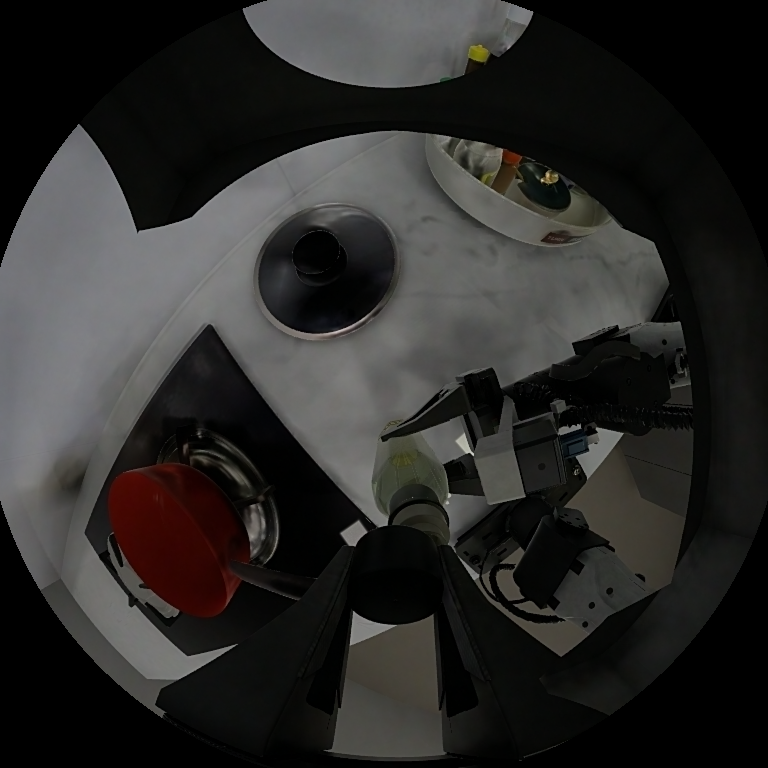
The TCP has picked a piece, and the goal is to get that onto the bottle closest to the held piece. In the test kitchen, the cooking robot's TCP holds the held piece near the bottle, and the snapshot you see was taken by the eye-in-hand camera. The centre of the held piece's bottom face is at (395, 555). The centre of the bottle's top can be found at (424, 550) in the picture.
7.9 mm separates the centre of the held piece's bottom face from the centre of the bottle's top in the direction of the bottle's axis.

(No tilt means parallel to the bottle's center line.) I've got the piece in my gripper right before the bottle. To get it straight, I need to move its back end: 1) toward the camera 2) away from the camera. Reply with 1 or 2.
1

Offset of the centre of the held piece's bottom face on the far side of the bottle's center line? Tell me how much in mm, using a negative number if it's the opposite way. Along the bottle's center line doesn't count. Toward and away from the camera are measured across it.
-4.8

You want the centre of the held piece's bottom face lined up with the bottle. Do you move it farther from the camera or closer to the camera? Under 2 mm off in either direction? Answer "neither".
farther

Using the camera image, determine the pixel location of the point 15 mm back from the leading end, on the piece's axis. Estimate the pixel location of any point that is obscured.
(395, 585)

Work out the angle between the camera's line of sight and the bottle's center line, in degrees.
35.4

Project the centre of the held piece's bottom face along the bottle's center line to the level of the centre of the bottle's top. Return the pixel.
(395, 544)
